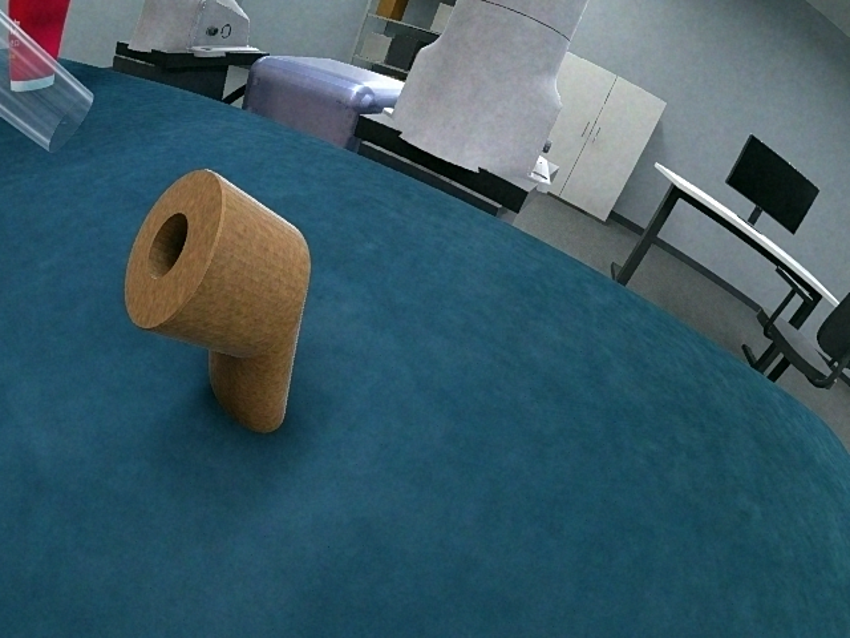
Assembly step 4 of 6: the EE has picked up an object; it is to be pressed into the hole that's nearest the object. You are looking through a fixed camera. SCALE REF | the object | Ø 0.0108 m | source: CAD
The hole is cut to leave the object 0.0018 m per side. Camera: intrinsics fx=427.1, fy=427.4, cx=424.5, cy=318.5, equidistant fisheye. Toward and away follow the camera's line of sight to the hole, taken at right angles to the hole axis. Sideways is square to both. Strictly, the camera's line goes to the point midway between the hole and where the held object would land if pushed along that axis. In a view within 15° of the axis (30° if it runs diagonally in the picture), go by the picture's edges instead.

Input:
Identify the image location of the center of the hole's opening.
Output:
(166, 245)

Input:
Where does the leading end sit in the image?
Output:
(70, 122)

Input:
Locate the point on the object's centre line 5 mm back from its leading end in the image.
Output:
(48, 104)

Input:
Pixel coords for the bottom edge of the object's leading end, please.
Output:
(50, 152)

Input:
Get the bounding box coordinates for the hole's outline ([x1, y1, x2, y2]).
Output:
[147, 212, 187, 278]

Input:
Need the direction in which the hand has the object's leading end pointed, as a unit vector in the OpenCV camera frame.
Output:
[0.21, 0.27, 0.94]

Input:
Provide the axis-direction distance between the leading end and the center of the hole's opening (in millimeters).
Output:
31.8 mm

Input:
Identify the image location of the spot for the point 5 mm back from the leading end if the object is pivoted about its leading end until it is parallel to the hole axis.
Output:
(45, 107)

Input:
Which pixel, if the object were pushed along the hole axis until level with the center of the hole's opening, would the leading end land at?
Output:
(209, 206)

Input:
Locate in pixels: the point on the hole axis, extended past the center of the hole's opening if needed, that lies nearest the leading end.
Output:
(33, 178)

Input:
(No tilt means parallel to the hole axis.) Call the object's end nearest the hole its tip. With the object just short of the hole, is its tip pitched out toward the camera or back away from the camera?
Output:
Back away from the camera

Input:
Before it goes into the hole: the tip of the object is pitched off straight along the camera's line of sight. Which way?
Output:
Away from the lens

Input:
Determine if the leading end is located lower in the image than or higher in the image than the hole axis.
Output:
Higher

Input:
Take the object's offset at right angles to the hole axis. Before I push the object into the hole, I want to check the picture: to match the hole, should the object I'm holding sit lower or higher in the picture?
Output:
lower

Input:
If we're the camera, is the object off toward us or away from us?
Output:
toward us

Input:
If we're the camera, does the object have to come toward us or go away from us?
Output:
away from us
